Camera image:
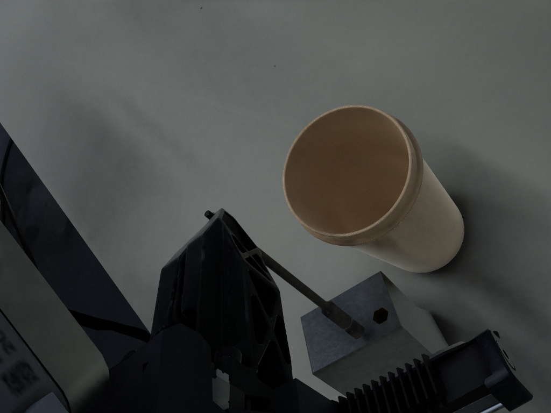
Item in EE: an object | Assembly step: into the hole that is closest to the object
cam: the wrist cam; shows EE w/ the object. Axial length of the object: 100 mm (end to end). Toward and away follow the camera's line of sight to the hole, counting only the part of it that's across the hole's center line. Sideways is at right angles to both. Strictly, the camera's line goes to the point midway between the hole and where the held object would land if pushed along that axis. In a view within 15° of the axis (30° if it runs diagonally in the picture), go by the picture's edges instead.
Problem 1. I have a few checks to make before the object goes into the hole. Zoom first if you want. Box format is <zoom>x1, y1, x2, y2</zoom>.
<zoom>320, 290, 420, 390</zoom>
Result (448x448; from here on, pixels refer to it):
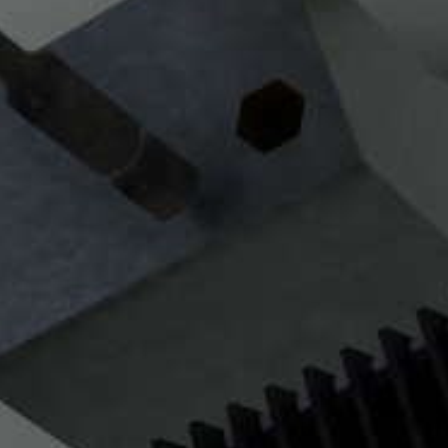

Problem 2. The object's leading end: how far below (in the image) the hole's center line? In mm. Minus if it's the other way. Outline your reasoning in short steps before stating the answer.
Leading end at (173, 191), hole at (270, 115)
Gap along the axis ≈ 5.3 mm
Pushed straight in, it lands at (200, 213)
Its miss has a component of 120.1 px toward the bottom of the picture
Scale that way ≈ 10.06 px/mm
Offset = 120.1 / 10.06 = 11.9 mm
Final answer: 11.9

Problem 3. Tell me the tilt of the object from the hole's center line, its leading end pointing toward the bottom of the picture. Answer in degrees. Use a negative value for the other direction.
-1

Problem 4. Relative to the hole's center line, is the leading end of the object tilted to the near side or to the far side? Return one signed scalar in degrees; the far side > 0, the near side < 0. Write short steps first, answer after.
If it were straight, the object would be seen about 39° from end-on
It's seen about 38° from end-on
Its rear end leans 39 - 38 = 1° to the near side, so its leading end points to the far side
Final answer: 1
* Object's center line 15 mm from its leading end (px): (93, 129)
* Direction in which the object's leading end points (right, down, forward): [0.59, 0.53, 0.60]
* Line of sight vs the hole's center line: 39°
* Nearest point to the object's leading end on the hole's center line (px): (244, 92)
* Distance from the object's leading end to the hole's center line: 12.0 mm
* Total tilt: 2°
